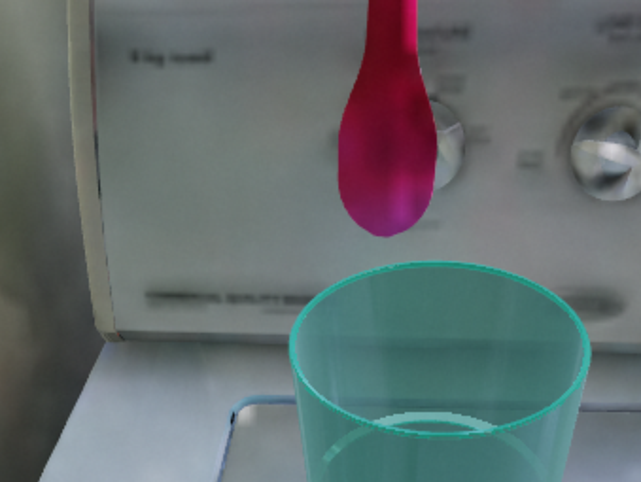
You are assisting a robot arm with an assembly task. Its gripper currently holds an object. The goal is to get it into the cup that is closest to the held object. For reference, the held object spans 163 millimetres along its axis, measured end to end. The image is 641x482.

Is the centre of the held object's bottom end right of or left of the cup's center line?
left
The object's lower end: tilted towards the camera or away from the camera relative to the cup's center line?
towards
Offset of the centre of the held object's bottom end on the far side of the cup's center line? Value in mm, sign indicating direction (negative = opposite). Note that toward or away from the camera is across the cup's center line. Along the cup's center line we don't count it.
-1.0
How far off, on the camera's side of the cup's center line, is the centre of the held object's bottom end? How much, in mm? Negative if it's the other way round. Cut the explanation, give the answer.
1.0
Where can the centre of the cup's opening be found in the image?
(437, 337)
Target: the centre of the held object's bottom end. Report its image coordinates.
(381, 236)
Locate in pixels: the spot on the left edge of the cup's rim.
(295, 335)
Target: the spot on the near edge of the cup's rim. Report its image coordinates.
(439, 432)
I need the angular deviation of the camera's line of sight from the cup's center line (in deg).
54.8°
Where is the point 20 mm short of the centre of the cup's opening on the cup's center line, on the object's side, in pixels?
(440, 277)
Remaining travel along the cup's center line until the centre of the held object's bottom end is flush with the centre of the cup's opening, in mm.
32.8 mm
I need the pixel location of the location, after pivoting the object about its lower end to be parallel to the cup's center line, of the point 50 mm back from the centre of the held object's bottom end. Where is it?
(381, 35)
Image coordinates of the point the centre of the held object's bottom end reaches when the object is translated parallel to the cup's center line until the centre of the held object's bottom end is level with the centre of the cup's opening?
(381, 338)
